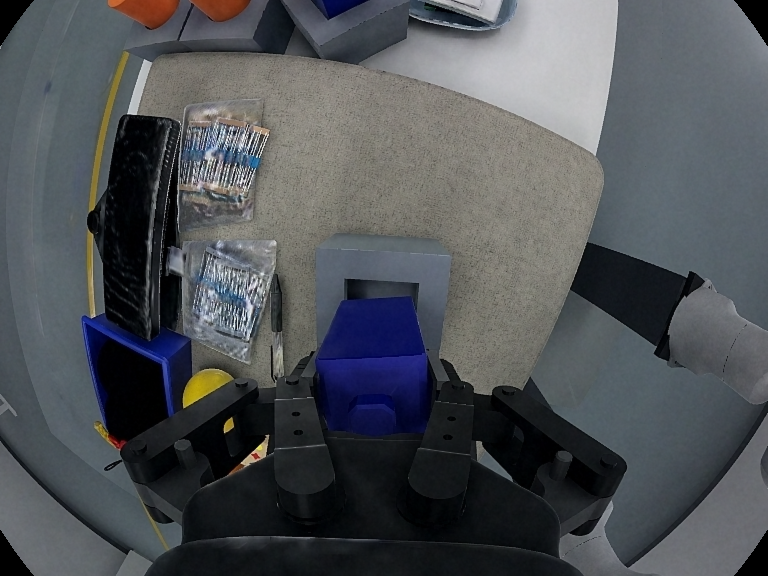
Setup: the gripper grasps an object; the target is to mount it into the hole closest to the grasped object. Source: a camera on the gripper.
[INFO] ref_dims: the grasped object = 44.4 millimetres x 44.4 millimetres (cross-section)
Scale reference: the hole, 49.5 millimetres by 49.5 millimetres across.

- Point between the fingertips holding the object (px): (376, 371)
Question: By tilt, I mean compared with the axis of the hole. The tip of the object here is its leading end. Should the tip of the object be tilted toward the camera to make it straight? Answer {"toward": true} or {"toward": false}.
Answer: {"toward": true}
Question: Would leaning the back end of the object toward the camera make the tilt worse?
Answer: Yes
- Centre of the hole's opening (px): (379, 315)
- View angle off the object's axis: 23°
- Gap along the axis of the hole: 14.2 mm
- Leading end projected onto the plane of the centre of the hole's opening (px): (379, 322)
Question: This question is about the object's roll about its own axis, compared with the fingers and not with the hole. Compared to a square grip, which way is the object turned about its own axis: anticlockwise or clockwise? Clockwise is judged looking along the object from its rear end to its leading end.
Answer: Anticlockwise
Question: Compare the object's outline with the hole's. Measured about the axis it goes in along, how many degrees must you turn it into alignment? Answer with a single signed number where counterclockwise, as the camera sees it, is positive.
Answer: -7 degrees
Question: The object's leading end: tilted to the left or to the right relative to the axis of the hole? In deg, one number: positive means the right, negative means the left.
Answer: -1
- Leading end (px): (378, 330)
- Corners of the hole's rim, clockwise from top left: (344, 278), (419, 282), (412, 349), (343, 345)
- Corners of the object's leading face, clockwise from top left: (340, 299), (411, 295), (414, 359), (348, 362)
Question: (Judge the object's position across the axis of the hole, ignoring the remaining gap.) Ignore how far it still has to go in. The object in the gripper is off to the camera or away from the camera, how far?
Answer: Away from the camera, 4.8 mm.
